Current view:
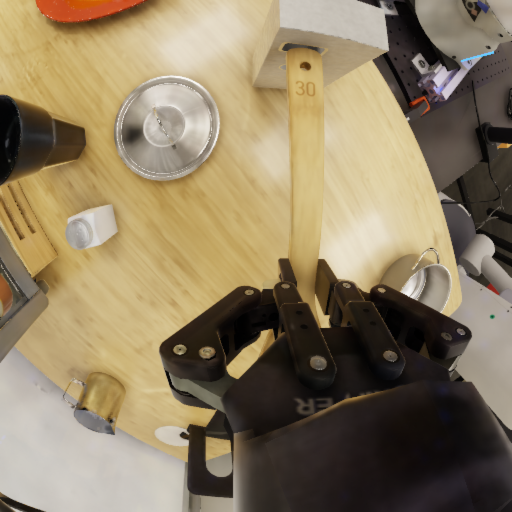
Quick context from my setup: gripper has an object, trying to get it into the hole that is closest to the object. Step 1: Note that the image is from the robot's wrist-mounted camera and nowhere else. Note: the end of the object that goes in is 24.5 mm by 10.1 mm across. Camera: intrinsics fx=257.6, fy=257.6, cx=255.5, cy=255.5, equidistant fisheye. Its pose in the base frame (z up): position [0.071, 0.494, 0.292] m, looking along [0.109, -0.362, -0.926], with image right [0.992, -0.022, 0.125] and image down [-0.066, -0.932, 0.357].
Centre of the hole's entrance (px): (303, 49)
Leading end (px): (303, 50)
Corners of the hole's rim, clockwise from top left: (285, 42), (326, 48), (318, 55), (281, 50)
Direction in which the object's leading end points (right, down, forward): [0.01, -0.98, -0.22]
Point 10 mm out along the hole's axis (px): (303, 60)
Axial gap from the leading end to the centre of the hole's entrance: 0.003 m
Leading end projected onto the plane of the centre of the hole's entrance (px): (303, 47)
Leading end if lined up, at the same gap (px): (303, 52)

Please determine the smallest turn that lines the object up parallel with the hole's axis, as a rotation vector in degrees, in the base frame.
[8, 0, 1]

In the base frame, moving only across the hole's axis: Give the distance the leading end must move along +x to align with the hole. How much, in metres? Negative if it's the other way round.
+0.001

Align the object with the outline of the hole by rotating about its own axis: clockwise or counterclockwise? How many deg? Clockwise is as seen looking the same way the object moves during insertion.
7 deg clockwise

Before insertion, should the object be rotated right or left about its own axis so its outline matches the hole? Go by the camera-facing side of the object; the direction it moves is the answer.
Right

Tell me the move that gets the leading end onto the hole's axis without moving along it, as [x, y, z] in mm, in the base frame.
[1.3, 0.0, -3.6]

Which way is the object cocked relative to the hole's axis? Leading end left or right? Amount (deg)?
1 deg left

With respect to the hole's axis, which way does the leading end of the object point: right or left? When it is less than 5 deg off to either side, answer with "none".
none

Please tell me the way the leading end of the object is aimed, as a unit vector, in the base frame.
[0.05, 0.99, -0.15]

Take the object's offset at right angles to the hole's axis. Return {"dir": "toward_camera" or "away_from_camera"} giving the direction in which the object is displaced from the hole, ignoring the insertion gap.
{"dir": "toward_camera"}

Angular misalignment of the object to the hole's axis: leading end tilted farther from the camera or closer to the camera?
Farther

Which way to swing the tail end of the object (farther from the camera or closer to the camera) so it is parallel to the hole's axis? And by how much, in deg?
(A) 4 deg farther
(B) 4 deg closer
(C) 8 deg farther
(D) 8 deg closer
C

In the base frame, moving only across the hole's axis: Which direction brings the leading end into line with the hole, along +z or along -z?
-z
